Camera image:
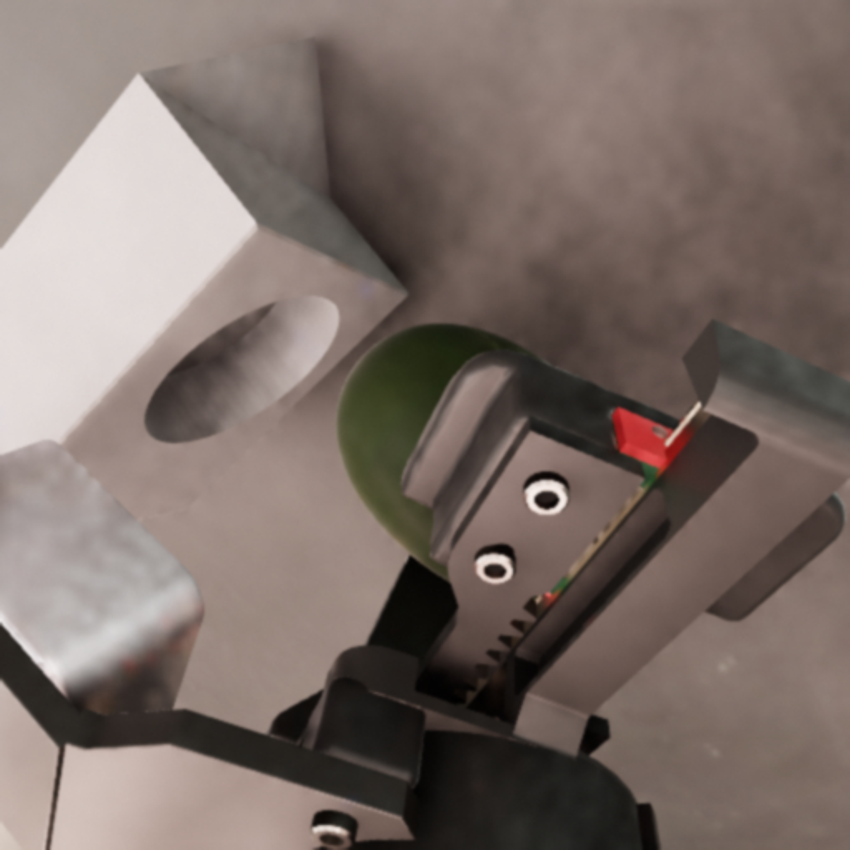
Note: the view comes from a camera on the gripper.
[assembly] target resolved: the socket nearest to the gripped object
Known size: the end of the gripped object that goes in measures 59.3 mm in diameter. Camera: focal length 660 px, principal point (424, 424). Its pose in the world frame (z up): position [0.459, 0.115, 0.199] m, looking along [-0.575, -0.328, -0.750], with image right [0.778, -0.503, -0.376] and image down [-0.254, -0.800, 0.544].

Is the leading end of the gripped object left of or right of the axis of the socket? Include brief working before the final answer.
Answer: Leading end at (361, 363), socket at (248, 373)
Gap along the axis ≈ 15.8 mm
Pushed straight in, it lands at (329, 323)
Its miss has a component of 94.8 px right
Scale that way ≈ 3.49 px/mm
Offset = 94.8 / 3.49 = 27.2 mm
Final answer: Right

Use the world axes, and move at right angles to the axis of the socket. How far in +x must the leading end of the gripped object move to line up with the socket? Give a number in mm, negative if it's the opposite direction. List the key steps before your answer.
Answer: Move right ≈ -27.2 mm, along [0.72, 0.06, -0.70]
Move away from the camera ≈ -5.1 mm, along [-0.58, -0.51, -0.64]
x: -27.2 × 0.72 + -5.1 × -0.58 = -16.6 mm
Final answer: -16.6

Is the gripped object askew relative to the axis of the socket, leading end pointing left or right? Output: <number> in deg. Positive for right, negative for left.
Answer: -12

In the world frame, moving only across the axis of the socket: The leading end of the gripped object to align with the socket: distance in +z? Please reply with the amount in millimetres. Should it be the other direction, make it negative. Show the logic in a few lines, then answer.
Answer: Move right ≈ -27.2 mm, along [0.72, 0.06, -0.70]
Move away from the camera ≈ -5.1 mm, along [-0.58, -0.51, -0.64]
z: -27.2 × -0.7 + -5.1 × -0.64 = 22.3 mm
Final answer: 22.3

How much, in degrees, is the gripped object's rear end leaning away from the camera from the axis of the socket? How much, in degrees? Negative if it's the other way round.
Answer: 1

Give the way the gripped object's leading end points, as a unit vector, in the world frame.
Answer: [-0.52, 0.84, -0.16]

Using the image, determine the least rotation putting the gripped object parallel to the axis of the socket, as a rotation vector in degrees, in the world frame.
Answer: [-8, -6, -7]

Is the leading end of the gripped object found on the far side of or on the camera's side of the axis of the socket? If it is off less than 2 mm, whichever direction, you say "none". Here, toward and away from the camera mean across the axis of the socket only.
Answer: Far side

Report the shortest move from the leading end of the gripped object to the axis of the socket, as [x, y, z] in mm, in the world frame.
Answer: [-16.5, 1.1, 22.1]
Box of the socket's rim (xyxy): [145, 296, 338, 442]
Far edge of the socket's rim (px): (277, 400)
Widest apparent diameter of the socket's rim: 225 px
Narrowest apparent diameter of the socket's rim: 91 px
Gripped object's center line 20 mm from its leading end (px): (414, 406)
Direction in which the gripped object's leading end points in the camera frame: [-0.77, -0.62, 0.15]
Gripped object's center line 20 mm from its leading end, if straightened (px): (403, 416)
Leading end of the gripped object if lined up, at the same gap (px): (280, 416)
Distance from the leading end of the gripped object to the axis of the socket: 27.6 mm
